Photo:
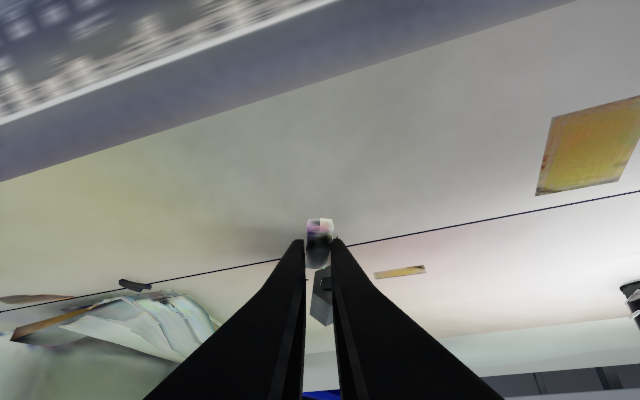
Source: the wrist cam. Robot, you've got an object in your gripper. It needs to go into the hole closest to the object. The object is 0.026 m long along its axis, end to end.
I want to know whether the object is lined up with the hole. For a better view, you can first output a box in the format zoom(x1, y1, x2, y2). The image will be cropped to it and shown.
zoom(260, 210, 380, 330)
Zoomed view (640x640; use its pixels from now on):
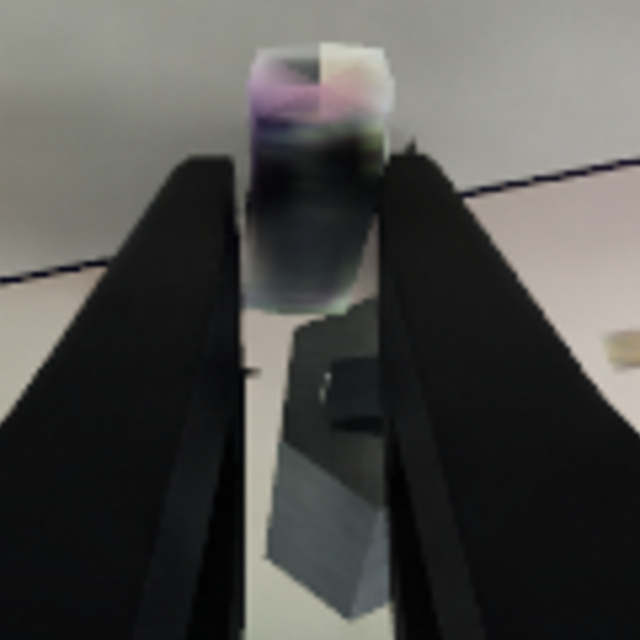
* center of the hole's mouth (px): [389, 394]
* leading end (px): [295, 281]
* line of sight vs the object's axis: 23°
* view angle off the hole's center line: 22°
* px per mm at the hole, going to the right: 15.7
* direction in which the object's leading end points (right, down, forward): [-0.06, 0.54, 0.84]
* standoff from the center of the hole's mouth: 5.8 mm
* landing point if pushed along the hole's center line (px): [290, 318]
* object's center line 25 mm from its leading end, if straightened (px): [319, 83]
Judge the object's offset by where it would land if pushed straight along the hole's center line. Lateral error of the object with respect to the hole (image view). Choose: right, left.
Left
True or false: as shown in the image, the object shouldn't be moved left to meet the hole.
True
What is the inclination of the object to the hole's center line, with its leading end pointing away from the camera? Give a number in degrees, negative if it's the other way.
1
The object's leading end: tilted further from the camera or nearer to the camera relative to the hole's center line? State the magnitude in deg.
further, 1°
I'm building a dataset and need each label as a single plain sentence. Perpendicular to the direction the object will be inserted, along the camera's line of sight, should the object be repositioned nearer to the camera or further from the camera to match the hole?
It should be repositioned nearer to the camera.
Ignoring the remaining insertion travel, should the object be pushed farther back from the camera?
No.
